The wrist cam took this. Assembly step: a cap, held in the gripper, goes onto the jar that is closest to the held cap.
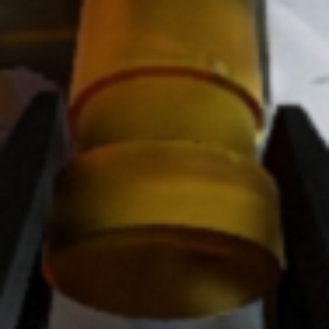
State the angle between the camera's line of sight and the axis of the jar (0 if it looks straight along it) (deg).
59
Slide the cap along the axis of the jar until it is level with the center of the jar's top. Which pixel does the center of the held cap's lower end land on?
(164, 181)
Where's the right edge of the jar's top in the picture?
(259, 190)
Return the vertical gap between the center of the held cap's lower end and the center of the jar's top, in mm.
3
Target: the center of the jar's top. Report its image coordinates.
(165, 190)
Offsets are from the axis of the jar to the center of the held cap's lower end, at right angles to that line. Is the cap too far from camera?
No
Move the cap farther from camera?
Yes
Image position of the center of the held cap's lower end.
(164, 202)
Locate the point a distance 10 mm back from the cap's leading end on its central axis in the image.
(162, 273)
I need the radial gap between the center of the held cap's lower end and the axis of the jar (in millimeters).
2
